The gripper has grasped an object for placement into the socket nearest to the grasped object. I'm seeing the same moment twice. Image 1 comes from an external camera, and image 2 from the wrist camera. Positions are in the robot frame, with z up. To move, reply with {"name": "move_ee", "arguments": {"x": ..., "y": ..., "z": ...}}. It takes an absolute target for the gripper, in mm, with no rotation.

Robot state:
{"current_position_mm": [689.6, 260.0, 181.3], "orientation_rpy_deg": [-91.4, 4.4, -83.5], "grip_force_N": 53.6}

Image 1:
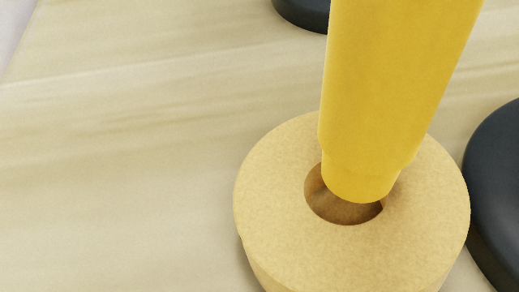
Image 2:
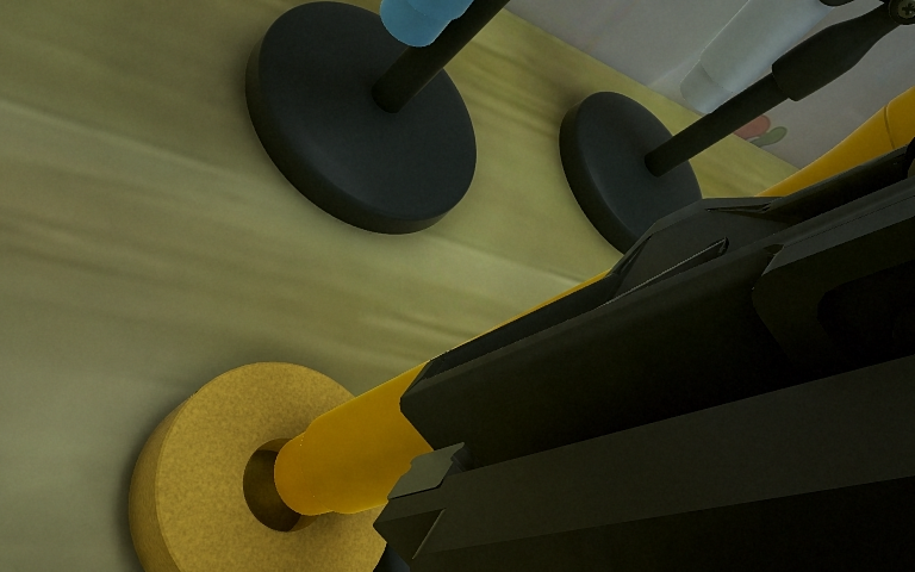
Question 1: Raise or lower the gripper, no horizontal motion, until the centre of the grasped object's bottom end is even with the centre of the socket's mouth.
{"name": "move_ee", "arguments": {"x": 689.6, "y": 260.0, "z": 176.5}}

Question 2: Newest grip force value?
53.6 N

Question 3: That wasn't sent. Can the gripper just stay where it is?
{"name": "move_ee", "arguments": {"x": 689.6, "y": 260.0, "z": 181.3}}
